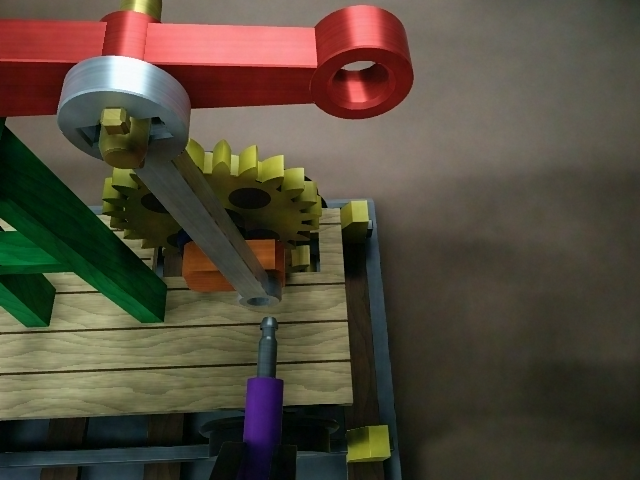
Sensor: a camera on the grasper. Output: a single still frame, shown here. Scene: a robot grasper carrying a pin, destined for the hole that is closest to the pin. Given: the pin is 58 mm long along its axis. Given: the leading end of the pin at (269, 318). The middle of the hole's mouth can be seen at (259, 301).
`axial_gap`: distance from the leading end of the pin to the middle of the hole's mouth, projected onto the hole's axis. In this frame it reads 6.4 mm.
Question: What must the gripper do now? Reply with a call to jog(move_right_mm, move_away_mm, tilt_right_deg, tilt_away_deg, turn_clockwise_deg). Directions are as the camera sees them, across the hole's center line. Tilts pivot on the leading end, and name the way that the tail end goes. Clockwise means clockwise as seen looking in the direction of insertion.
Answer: jog(-3.4, 1.7, 4, -2, 0)
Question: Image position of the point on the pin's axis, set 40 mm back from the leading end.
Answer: (261, 449)
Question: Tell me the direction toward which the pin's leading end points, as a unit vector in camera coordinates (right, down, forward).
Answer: [0.02, -0.92, 0.40]
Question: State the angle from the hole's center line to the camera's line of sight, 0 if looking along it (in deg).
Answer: 71.1°
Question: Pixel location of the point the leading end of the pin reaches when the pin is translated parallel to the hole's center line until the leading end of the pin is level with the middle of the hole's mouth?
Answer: (269, 299)
